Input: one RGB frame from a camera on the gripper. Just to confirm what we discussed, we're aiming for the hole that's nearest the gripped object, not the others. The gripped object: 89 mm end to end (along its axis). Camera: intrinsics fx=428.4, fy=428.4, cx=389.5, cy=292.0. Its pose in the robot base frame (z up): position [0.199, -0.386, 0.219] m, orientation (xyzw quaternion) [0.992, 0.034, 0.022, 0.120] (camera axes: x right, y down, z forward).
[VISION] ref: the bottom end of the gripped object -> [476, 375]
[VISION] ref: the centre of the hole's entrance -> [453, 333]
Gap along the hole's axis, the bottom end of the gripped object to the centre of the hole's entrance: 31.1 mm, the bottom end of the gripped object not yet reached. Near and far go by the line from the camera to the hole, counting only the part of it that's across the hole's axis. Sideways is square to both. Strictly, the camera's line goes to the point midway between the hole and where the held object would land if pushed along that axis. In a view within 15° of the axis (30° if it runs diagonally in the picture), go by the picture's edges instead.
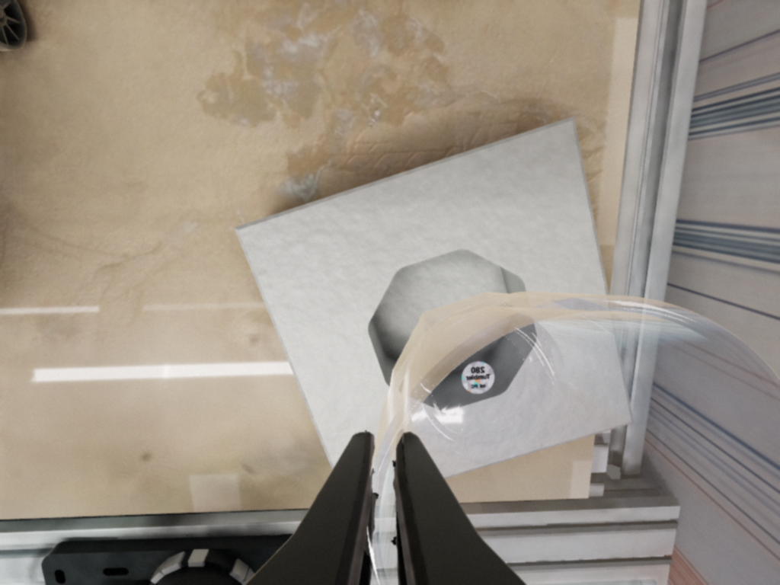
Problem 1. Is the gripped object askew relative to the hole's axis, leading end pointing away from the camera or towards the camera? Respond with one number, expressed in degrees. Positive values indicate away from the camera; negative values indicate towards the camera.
6
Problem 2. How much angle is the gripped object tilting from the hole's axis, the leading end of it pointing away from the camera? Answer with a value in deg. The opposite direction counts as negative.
6
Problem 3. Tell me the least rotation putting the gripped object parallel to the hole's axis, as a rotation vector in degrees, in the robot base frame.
[7, 0, 0]
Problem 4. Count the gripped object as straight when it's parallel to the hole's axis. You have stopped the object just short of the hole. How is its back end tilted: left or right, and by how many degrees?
Right, 4°
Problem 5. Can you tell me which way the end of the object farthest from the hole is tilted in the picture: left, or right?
Right
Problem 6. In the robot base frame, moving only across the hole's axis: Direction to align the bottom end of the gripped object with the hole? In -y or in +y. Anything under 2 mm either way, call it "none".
+y
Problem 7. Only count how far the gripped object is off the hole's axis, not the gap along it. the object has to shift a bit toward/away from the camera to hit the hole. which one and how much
toward, 6.9 mm
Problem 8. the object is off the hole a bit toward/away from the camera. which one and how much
away, 6.9 mm
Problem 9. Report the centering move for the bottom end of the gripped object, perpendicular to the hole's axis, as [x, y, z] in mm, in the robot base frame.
[-3.9, 5.7, 0.0]
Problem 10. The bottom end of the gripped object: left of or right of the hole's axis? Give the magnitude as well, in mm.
Right, 0.2 mm
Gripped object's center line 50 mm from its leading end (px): [520, 431]
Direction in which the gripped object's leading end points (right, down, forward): [-0.04, -0.11, 0.99]
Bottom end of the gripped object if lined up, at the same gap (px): [467, 360]
